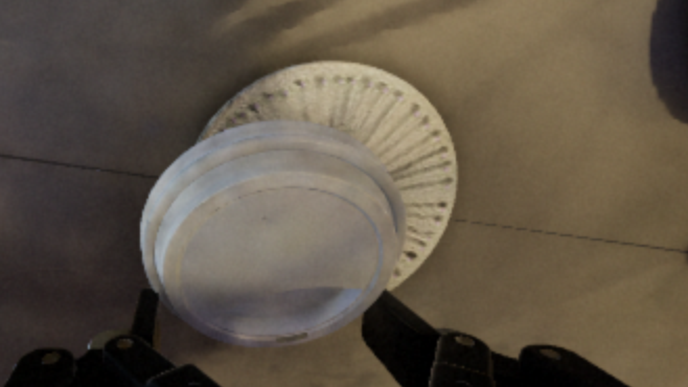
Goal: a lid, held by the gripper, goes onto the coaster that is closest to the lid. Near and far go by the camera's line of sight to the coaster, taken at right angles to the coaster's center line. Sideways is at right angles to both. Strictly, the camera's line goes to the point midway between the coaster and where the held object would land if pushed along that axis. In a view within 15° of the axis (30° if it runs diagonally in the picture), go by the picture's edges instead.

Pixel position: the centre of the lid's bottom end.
[266, 240]

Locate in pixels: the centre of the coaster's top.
[316, 206]

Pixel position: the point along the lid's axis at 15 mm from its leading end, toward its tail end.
[274, 268]

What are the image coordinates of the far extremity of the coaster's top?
[367, 305]

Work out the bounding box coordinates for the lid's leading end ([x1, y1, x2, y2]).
[141, 120, 398, 324]

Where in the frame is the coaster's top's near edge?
[254, 83]

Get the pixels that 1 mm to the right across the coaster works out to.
2.7

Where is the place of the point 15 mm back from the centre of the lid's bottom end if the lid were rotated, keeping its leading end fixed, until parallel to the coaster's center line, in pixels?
[274, 260]

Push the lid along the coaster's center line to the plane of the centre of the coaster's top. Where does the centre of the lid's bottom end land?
[260, 222]

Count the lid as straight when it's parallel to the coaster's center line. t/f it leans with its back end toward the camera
false

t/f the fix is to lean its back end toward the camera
true
